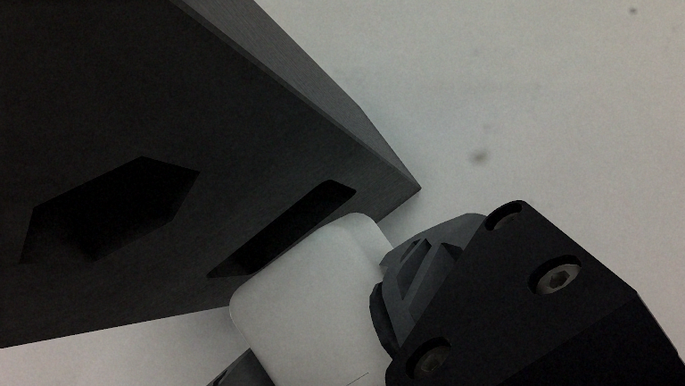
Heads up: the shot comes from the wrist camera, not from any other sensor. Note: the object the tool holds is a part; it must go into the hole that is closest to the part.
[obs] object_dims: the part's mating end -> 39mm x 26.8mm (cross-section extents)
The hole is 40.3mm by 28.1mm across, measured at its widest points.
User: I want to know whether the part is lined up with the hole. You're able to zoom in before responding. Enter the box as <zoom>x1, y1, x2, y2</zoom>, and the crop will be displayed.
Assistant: <zoom>70, 46, 410, 386</zoom>
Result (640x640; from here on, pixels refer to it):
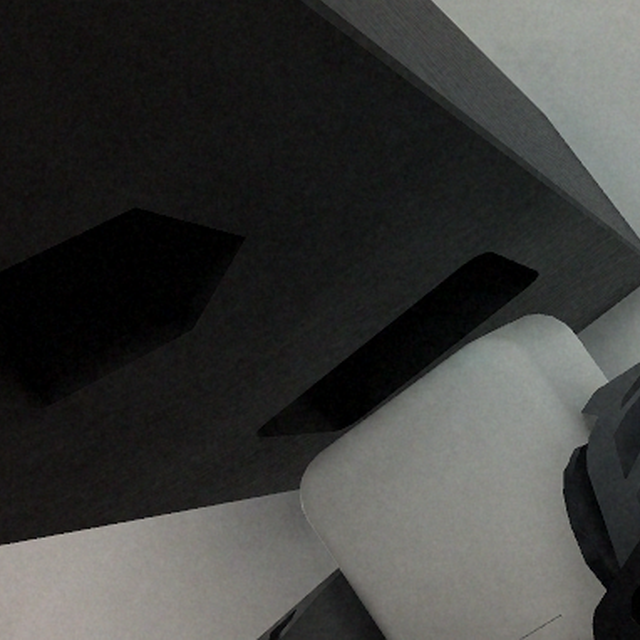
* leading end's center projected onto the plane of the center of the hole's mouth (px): [400, 354]
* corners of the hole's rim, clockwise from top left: [245, 438], [483, 248], [544, 274], [344, 430]

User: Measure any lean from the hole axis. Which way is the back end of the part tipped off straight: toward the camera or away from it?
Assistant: The back end is tipped away from the camera.
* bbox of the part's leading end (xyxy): [287, 303, 539, 474]

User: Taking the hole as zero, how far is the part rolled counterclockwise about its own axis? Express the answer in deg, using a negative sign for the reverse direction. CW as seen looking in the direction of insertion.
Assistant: 6

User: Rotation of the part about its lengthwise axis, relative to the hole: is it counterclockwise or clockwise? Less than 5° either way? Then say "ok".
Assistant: counterclockwise
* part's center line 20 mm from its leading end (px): [503, 505]
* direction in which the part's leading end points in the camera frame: [-0.57, -0.81, 0.09]
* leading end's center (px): [420, 384]
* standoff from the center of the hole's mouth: 5.2 mm

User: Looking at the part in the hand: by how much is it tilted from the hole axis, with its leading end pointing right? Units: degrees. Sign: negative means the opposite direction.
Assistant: -1
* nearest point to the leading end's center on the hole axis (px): [425, 380]

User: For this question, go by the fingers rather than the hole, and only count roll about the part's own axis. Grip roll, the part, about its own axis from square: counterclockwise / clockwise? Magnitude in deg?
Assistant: 7° counterclockwise
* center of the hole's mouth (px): [405, 350]
